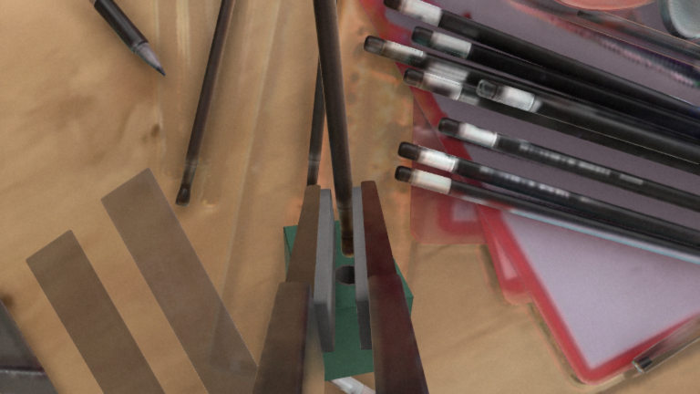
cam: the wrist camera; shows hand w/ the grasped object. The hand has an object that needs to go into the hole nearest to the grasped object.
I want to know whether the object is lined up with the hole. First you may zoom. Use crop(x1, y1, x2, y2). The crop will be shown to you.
crop(280, 180, 430, 330)
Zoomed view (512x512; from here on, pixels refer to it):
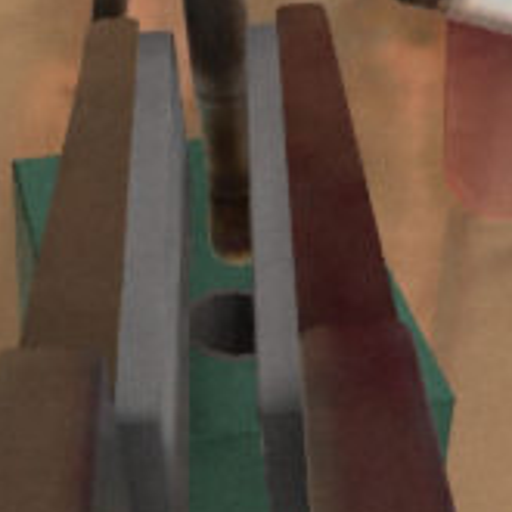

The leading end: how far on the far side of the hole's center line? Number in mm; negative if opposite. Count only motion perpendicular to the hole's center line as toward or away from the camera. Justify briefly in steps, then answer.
Leading end at [240, 245], hole at [235, 323]
Gap along the axis ≈ 11.4 mm
Pushed straight in, it lands at [236, 333]
Its miss has a component of 10.3 px to the near side
Scale that way ≈ 6.65 px/mm
Offset = 10.3 / 6.65 = 1.5 mm
=> -1.5

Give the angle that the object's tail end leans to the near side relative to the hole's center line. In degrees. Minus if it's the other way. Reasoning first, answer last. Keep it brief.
If it were straight, the object would be seen about 51° from end-on
It's seen about 50° from end-on
Its tail end leans 51 - 50 = 1° to the near side, so its leading end points to the far side
=> 1

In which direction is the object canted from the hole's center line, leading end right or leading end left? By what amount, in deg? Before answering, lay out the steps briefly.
Leading end at [240, 245]
20 mm back along its center line: [222, 76]
If it were straight, that would be at [247, 72]
The difference has a component of 24.5 px left
At about 11.03 px/mm, that's 24.5 / 11.03 = 2.2 mm
Its tail end leans asin(2.2 / 20) = 6° that way, so its leading end points right
=> Right, 6 degrees
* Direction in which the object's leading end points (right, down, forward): [0.08, 0.83, 0.55]
